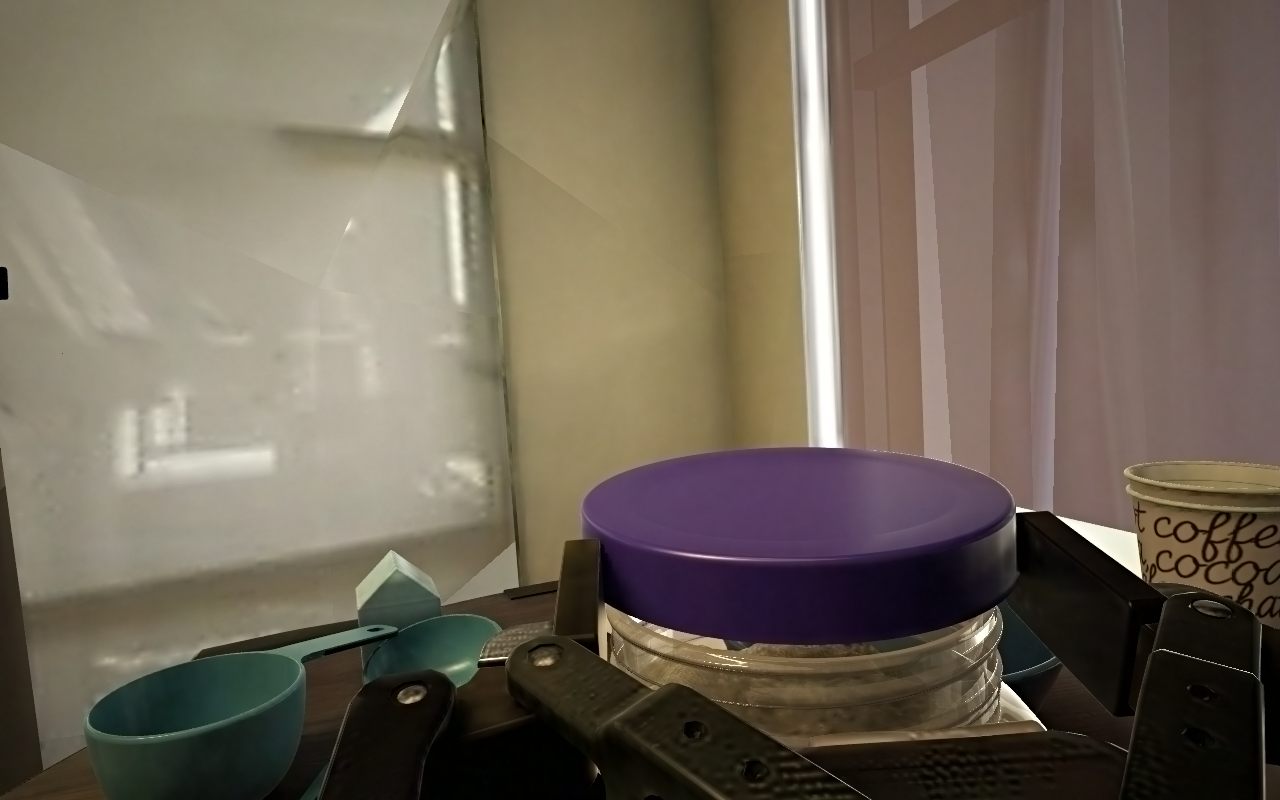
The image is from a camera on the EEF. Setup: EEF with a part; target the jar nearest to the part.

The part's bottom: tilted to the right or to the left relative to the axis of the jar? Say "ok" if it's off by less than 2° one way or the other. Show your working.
Bottom at x=788, y=550
10 mm back along its center line: x=787, y=508
If it were straight, that would be at x=787, y=507
The difference has a component of 0.2 px to the right
At about 4.49 px/mm, that's 0.2 / 4.49 = 0.0 mm
Its tail end leans asin(0.0 / 10) = 0° that way
=> ok
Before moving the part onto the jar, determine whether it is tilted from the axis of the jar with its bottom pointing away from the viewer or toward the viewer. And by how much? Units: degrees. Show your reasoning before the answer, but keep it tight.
If it were straight, the part would be seen about 74° from end-on
It's seen about 71° from end-on
Its tail end leans 74 - 71 = 3° toward the viewer, so its bottom points away from the viewer
=> away, 3°
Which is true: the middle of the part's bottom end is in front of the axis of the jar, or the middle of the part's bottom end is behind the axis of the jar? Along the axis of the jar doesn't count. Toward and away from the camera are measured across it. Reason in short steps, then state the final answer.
Bottom at x=788, y=550, jar at x=795, y=582
Gap along the axis ≈ 7.8 mm
Pushed straight on, it lands at x=790, y=584
Its miss has a component of 1.8 px toward the viewer
Scale that way ≈ 1.37 px/mm
Offset = 1.8 / 1.37 = 1.3 mm
=> in front
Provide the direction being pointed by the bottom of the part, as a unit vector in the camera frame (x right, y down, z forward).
[0.06, 0.99, 0.14]
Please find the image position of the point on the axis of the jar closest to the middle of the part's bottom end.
x=793, y=549
